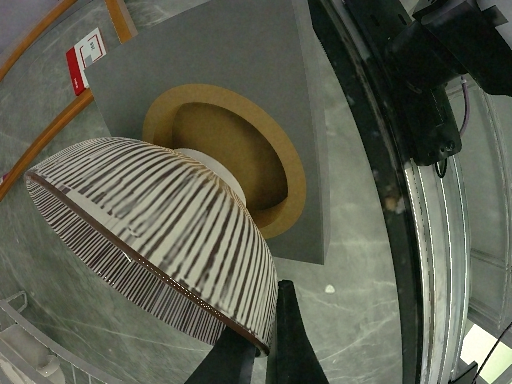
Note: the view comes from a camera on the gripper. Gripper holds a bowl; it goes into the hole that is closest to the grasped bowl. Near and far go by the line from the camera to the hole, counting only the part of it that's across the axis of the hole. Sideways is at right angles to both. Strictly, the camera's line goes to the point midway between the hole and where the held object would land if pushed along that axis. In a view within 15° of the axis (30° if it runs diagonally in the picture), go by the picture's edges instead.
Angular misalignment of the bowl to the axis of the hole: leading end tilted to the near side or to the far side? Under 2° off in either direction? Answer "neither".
neither
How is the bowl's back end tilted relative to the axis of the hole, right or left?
Right
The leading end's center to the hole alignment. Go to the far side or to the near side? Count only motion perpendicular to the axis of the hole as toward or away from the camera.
Near side
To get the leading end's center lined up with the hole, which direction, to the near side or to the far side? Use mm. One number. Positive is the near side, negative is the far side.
8
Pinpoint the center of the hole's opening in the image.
(212, 176)
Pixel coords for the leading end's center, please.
(201, 189)
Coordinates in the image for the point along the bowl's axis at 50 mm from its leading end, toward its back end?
(141, 270)
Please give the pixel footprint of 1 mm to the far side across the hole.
1.3
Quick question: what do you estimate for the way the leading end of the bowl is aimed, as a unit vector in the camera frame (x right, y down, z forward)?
[0.37, -0.66, 0.66]
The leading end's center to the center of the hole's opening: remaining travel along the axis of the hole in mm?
5 mm
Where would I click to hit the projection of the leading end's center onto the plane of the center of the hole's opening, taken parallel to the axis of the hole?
(206, 183)
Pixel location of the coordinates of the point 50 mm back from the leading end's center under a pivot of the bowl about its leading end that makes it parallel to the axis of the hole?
(138, 267)
